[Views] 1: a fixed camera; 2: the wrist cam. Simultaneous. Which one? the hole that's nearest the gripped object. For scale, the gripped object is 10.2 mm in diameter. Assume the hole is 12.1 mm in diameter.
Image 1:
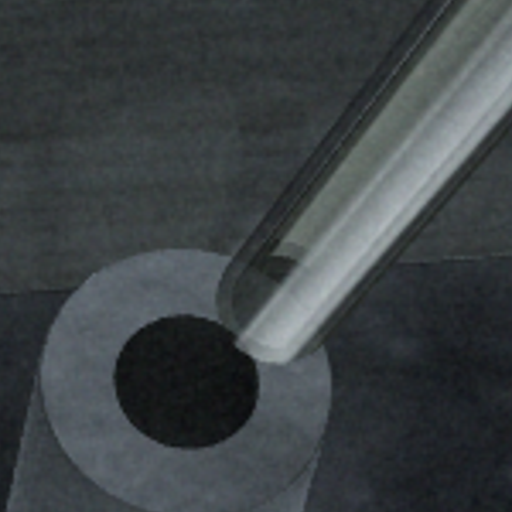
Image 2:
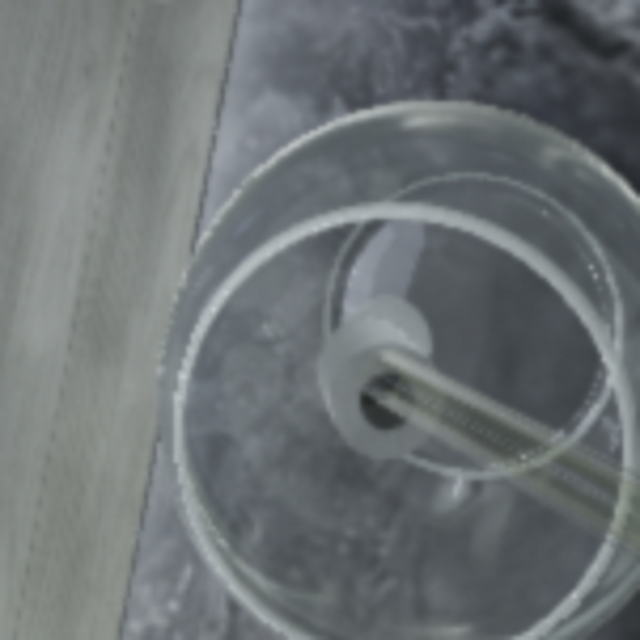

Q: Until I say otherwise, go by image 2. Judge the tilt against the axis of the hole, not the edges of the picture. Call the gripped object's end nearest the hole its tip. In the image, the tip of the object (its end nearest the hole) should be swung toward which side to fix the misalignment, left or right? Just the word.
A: right

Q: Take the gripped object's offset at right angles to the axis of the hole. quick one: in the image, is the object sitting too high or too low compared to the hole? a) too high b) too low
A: a

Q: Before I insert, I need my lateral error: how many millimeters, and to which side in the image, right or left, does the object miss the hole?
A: 2.1 mm, left

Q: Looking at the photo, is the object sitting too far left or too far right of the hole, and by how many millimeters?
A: Too far left, 2.1 mm

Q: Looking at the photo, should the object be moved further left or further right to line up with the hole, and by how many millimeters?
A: Further right, 2.1 mm

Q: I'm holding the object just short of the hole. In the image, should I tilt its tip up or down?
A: Down

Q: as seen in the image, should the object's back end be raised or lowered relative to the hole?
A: it should be raised.
